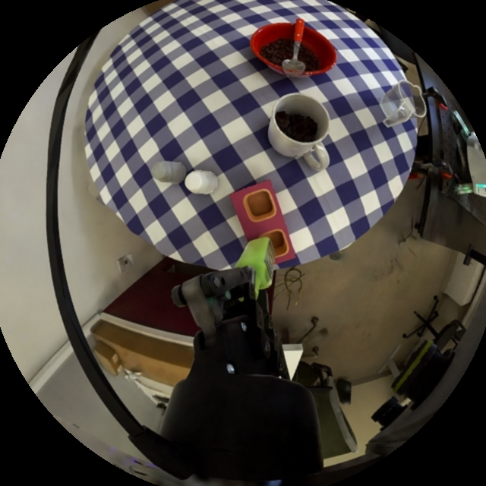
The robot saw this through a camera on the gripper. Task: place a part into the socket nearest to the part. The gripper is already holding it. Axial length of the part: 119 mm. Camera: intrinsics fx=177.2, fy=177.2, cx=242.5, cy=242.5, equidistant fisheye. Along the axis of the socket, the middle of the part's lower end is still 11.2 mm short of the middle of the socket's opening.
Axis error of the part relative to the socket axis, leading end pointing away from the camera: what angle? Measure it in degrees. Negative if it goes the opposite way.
-3
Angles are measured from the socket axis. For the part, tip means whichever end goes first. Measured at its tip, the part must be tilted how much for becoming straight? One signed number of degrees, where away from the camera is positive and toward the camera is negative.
+3°
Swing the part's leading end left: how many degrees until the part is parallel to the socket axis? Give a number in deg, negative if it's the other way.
8
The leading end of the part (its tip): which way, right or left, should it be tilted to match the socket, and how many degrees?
Left, 8°
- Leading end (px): (261,249)
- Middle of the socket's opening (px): (273,244)
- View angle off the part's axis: 25°
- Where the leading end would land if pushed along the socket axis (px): (261,247)
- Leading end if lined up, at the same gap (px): (274,246)
